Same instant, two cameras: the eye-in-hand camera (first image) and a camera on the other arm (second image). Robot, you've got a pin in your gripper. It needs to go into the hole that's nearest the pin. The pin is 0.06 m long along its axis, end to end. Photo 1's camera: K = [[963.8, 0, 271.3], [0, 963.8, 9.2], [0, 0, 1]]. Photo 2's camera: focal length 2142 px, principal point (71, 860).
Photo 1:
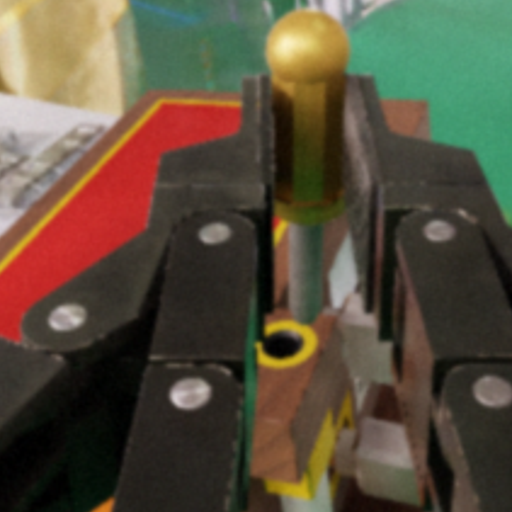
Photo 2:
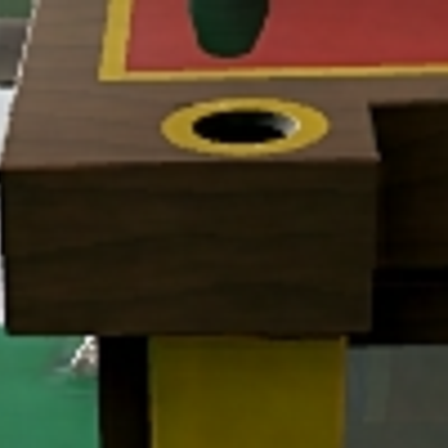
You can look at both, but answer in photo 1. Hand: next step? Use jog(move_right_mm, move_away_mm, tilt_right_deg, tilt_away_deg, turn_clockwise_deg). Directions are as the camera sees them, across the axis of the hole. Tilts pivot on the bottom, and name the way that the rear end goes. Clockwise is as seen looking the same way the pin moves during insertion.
jog(-4.7, 3.6, -7, 0, 0)

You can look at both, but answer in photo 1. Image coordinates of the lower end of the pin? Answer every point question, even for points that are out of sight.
(304, 319)

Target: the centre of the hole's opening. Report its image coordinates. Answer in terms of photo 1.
(282, 343)

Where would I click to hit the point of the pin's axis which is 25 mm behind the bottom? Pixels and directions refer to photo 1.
(306, 199)

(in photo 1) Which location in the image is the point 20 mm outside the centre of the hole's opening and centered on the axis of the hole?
(270, 254)

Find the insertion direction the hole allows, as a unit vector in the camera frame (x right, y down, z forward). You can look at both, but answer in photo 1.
[0.12, 0.93, 0.34]

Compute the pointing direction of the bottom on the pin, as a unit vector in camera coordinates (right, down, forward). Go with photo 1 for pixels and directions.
[0.00, 0.94, 0.33]

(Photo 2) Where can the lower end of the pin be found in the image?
(226, 49)

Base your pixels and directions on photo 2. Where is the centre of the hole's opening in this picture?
(244, 126)

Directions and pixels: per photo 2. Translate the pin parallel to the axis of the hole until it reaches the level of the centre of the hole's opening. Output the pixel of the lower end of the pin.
(225, 151)

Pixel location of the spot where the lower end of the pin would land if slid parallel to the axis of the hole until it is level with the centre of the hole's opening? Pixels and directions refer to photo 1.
(309, 353)

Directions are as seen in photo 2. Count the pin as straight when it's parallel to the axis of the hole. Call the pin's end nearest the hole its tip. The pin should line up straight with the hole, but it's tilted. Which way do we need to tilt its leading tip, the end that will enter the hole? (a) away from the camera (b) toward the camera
b

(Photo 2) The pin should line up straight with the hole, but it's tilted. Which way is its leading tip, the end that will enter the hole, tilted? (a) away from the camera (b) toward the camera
a
